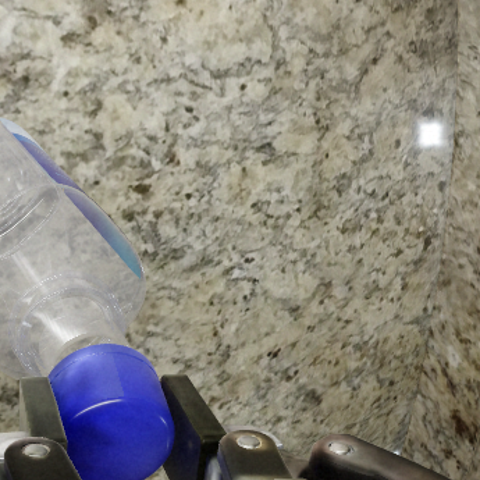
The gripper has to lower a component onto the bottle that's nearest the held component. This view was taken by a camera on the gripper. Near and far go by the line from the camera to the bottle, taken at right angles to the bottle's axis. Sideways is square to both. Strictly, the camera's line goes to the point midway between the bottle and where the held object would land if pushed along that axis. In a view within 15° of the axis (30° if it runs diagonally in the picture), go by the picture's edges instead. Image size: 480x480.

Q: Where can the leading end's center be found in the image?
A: (100, 392)

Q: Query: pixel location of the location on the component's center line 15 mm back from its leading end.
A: (109, 428)

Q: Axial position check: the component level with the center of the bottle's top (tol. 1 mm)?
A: No

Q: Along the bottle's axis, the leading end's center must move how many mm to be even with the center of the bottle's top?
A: 7.9 mm

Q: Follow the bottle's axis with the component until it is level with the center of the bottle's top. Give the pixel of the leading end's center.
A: (91, 376)

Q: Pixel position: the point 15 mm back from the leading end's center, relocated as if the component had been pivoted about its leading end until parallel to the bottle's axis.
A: (119, 426)

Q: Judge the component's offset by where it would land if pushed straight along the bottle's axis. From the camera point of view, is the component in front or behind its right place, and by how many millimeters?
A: Behind, 1.5 mm

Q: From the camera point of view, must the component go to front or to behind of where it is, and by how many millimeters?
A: To front, 1.5 mm

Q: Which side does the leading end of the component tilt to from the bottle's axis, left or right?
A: Right

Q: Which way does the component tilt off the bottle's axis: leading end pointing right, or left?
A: Right
